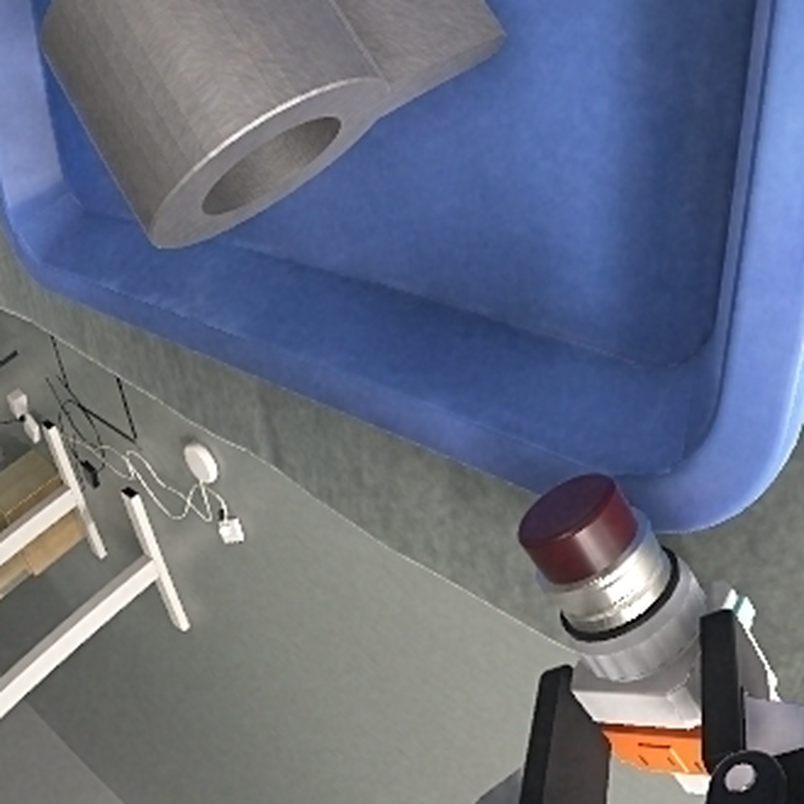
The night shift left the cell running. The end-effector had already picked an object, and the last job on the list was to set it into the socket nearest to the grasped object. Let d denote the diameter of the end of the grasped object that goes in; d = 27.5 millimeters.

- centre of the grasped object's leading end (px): x=562, y=505
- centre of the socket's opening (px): x=271, y=166
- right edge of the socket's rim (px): x=340, y=121
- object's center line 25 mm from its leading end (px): x=626, y=601
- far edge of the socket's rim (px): x=284, y=182
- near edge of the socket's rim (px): x=256, y=148
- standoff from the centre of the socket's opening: 81.9 mm
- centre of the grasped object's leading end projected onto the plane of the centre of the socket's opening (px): x=319, y=130
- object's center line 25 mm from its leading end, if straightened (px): x=632, y=610
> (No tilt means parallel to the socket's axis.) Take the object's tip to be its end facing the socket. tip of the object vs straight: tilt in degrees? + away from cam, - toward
-11°
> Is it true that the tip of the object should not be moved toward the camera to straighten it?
Yes
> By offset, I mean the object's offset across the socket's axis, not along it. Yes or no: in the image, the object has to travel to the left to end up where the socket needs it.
Yes
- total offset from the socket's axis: 10.8 mm
